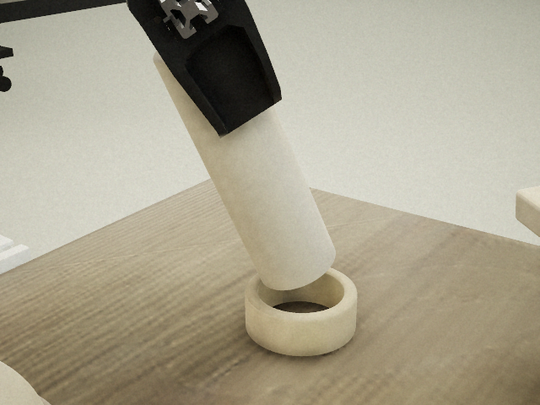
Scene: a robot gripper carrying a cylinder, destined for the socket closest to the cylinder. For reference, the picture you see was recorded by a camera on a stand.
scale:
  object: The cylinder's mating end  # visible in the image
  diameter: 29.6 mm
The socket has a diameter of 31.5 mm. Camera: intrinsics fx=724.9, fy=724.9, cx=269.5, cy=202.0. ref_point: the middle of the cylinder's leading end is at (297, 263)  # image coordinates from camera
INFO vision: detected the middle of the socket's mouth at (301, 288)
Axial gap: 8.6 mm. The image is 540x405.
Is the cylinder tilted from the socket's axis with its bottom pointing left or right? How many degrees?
Right, 21 degrees

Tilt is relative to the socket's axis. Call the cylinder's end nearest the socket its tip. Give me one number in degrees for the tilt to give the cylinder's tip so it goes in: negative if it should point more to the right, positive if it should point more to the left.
+21°

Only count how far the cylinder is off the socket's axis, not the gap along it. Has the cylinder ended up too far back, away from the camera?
Yes

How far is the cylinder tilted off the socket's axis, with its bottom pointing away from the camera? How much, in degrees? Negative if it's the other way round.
7

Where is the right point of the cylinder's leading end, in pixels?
(335, 252)

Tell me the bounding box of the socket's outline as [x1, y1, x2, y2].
[256, 267, 344, 311]

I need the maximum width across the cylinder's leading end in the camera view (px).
80 px

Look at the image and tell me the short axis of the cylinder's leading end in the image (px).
44 px

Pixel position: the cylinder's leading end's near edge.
(299, 288)

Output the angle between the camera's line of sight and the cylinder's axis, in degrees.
57 degrees

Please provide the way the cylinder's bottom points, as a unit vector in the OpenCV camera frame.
[0.36, 0.81, 0.47]

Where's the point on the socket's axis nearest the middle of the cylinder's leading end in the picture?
(301, 267)

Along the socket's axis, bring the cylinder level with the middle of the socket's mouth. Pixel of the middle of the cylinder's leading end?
(297, 284)
